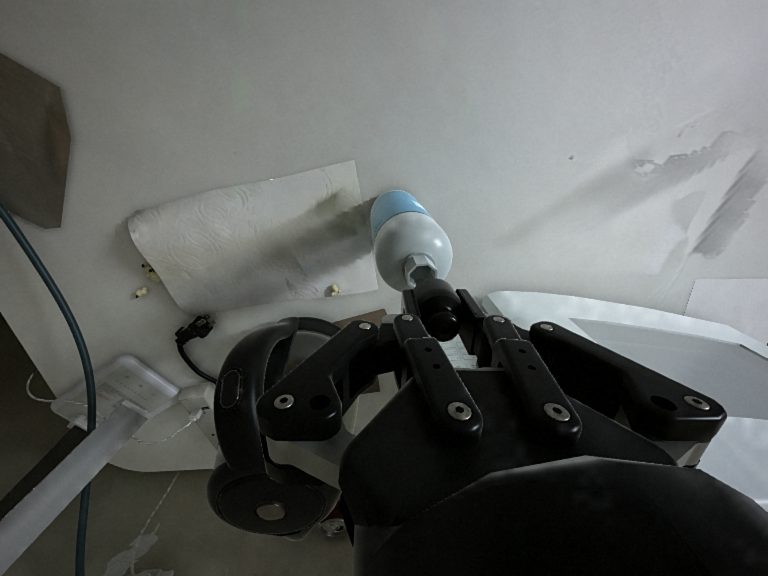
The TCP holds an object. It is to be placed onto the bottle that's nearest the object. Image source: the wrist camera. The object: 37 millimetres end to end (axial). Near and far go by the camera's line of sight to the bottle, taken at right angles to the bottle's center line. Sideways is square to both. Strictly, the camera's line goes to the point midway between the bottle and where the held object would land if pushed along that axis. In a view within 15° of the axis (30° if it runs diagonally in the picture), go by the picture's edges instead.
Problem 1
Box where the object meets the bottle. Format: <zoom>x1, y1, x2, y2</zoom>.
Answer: <zoom>350, 220, 480, 350</zoom>
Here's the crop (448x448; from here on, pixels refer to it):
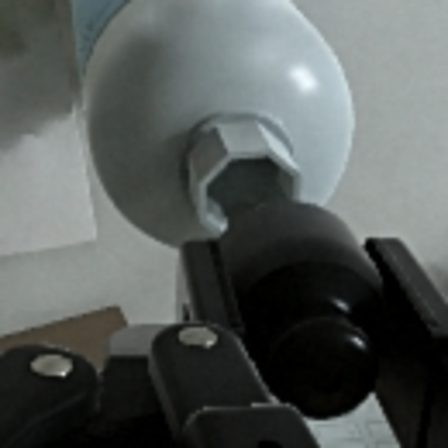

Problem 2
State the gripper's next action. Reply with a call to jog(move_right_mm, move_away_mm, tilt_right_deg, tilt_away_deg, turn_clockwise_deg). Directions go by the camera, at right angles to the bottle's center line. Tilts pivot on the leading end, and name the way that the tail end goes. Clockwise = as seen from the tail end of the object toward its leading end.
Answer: jog(-0.1, 1.6, 1, 5, 0)

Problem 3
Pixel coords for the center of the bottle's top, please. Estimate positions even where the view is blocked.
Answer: (250, 198)

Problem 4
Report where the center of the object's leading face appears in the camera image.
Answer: (283, 271)

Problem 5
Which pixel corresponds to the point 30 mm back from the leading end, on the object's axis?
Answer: (317, 357)

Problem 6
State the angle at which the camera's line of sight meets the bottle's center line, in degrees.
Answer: 28°

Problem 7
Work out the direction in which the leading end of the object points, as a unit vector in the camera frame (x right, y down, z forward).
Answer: [-0.02, -0.39, 0.92]

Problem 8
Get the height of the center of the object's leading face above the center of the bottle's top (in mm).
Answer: 33.4 mm

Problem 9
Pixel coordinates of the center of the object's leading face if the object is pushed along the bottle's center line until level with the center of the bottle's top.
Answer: (247, 192)

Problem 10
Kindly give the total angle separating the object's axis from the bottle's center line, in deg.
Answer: 5°
